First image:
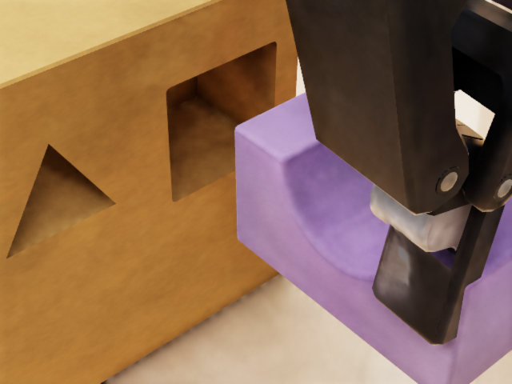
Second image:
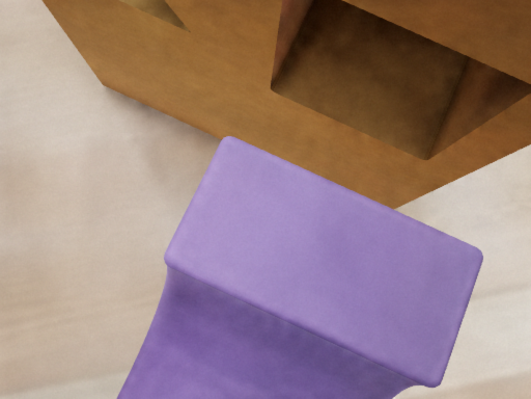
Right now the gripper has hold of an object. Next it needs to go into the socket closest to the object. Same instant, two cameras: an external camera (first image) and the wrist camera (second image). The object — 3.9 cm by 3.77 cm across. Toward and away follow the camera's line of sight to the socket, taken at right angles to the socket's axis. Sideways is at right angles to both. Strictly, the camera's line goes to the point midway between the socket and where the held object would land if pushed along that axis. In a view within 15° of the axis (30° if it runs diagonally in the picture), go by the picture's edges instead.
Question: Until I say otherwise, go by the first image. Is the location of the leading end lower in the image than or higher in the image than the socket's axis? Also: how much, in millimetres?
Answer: 3 mm higher

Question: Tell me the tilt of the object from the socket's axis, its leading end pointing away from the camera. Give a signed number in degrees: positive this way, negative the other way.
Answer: 1

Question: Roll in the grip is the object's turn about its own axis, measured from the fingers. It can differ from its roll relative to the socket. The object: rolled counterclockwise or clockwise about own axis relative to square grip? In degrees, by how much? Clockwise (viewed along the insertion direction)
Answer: 11° counterclockwise

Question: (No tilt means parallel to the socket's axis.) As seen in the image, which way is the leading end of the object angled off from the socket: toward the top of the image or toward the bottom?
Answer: bottom

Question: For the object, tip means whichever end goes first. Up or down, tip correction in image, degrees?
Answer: Up 2°

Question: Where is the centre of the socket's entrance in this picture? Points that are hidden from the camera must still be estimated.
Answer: (223, 122)

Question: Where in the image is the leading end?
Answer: (286, 157)

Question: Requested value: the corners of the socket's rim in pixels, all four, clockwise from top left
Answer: (165, 89), (276, 40), (273, 151), (172, 203)

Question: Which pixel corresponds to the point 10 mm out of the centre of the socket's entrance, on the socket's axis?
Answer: (245, 139)

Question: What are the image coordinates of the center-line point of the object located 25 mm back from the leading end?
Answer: (351, 201)

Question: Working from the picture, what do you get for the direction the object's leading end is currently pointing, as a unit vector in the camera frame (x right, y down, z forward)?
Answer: [-0.65, -0.48, 0.59]

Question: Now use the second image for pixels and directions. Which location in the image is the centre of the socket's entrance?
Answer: (371, 89)

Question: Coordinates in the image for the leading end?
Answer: (327, 215)

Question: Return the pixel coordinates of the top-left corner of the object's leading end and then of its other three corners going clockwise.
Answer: (224, 129), (490, 250), (390, 268), (229, 194)

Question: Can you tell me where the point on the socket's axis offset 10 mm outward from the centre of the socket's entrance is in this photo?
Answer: (351, 136)

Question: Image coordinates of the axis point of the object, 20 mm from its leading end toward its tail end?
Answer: (279, 325)

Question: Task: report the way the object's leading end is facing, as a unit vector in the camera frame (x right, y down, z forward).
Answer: [0.41, -0.89, 0.21]

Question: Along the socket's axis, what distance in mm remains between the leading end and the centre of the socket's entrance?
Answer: 26 mm

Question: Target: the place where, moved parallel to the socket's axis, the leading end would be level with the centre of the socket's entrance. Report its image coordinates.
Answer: (383, 87)

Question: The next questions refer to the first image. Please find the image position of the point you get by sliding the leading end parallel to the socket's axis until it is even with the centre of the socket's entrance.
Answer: (228, 114)
